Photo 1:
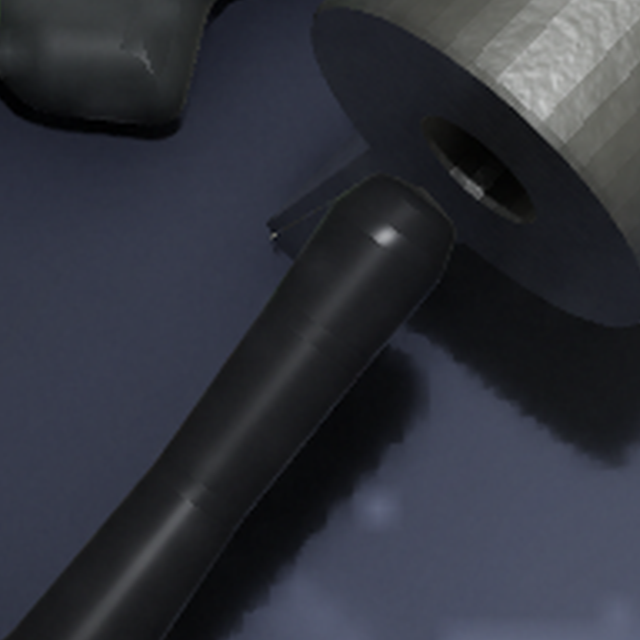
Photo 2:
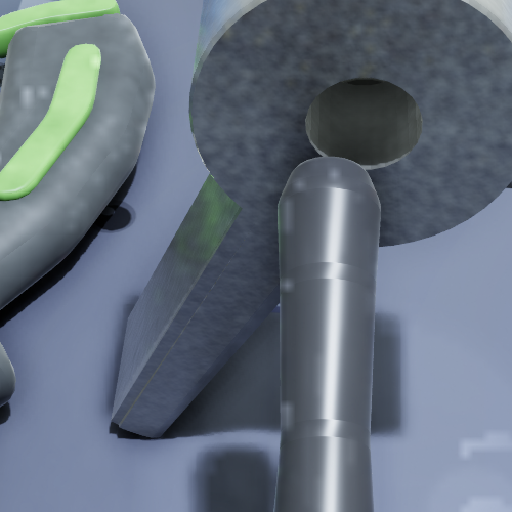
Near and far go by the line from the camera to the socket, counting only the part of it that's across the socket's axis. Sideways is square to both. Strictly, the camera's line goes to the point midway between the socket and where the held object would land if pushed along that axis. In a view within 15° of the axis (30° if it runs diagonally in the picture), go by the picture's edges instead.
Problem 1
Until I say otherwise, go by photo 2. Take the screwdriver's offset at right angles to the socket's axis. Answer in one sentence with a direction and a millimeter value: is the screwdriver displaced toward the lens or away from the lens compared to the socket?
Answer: It is displaced 2.9 mm away from the lens.

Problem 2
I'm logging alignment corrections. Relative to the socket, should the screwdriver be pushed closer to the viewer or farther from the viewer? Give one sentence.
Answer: It should be pushed closer to the viewer.

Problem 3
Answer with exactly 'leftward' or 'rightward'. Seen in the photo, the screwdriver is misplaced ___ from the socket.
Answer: leftward

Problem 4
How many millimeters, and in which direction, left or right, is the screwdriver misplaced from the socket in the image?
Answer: 3.1 mm, left

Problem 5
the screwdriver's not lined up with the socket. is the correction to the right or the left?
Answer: to the right

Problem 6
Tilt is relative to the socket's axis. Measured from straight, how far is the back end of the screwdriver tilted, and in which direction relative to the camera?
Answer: 17°, away from the camera
